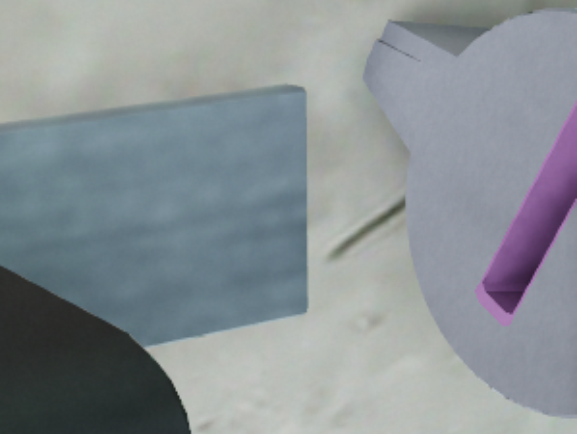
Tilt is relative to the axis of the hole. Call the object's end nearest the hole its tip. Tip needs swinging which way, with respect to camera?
Toward the camera.

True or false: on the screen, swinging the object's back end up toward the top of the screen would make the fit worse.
False

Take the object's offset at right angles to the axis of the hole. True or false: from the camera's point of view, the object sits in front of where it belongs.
True

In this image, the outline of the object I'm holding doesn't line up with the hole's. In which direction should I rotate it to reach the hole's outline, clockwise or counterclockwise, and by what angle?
Clockwise, 25°.

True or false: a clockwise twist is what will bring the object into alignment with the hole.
True

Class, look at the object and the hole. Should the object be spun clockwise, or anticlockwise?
clockwise
